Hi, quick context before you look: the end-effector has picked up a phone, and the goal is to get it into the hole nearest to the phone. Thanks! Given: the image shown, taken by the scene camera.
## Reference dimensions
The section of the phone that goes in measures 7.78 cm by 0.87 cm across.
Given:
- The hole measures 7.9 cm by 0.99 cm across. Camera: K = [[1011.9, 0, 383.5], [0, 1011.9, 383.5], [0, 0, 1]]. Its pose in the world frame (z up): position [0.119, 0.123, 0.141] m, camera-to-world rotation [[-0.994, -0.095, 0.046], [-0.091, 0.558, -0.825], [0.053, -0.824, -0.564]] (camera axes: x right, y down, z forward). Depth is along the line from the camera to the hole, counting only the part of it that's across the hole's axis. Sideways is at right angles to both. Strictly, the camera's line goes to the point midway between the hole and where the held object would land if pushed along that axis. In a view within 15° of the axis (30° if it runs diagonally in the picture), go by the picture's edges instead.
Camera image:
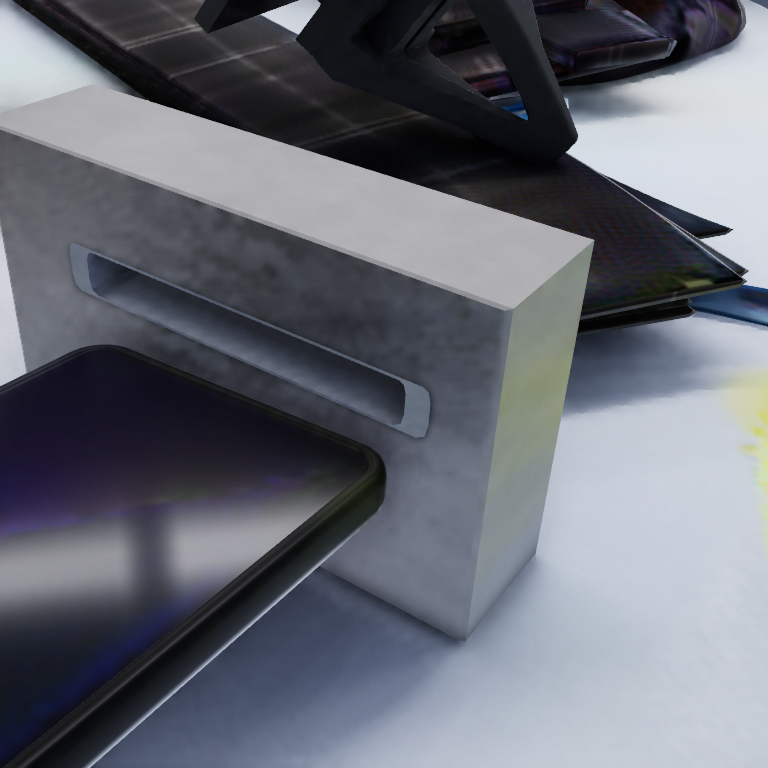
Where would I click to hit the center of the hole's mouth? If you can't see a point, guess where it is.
[232, 333]
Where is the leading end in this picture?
[240, 407]
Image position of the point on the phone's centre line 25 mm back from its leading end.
[147, 466]
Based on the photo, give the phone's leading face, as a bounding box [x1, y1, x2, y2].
[115, 338, 387, 487]
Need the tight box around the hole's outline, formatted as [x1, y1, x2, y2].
[88, 253, 405, 424]
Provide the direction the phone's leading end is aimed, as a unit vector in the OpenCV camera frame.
[0.57, -0.41, 0.72]
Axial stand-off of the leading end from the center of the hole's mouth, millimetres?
3.5 mm
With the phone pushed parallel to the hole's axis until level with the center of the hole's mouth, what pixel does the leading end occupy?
[252, 399]
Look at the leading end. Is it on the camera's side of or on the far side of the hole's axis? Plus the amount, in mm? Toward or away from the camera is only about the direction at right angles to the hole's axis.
6.5 mm to the far side
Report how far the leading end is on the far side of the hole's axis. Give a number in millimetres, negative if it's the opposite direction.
6.5
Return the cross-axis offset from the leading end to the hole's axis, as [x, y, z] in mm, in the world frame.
[4.0, -2.2, 13.7]
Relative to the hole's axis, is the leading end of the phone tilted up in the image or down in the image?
down
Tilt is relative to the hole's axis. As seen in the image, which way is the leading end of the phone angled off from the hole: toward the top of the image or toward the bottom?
bottom
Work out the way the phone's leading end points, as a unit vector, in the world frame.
[-0.49, -0.87, -0.04]
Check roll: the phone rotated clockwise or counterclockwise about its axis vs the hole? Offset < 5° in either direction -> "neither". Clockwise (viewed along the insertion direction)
neither
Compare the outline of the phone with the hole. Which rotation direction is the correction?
Clockwise
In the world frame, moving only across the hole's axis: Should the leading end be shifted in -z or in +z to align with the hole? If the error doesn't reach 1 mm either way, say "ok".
+z
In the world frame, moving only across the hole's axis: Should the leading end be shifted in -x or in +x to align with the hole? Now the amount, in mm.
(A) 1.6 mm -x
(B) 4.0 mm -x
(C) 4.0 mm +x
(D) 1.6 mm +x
C
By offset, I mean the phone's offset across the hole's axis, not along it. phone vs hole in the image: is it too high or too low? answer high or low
low
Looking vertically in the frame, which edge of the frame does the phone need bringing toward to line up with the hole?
The top edge
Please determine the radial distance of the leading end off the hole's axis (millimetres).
14.4
